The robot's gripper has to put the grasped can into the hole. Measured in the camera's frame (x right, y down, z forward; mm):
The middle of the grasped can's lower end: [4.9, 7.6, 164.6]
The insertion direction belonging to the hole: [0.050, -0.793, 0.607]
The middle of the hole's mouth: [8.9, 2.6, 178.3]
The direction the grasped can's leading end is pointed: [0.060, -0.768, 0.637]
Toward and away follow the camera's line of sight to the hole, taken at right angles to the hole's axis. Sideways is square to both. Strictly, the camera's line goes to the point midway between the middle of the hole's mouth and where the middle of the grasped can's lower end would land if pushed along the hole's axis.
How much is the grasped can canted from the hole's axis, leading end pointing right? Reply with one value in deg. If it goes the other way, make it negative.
1

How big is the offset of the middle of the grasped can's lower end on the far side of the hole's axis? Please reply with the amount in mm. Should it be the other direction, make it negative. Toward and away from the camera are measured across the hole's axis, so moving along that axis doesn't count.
-7.9

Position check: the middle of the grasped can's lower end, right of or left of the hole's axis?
left
